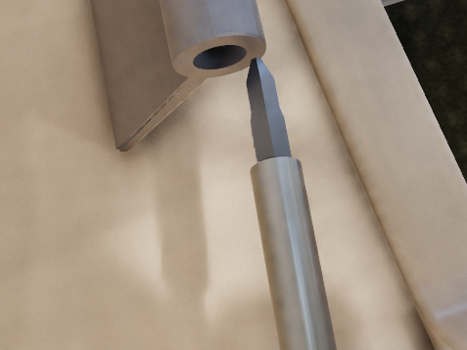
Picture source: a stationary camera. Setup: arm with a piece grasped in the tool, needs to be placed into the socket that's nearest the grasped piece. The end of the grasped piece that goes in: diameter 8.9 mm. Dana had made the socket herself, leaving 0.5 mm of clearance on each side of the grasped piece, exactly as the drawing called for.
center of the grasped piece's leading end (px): (255, 60)
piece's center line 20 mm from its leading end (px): (273, 159)
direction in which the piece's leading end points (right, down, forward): [-0.12, -0.89, 0.44]
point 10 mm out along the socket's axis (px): (230, 107)
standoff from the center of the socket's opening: 1.8 mm
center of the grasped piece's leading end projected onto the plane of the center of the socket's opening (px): (253, 51)
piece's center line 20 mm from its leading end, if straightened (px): (279, 163)
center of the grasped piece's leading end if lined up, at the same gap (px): (221, 66)
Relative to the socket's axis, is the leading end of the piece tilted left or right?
right
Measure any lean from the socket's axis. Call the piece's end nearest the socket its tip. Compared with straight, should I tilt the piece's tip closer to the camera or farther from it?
Closer to the camera.
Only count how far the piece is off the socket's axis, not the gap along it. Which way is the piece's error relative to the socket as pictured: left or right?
Right
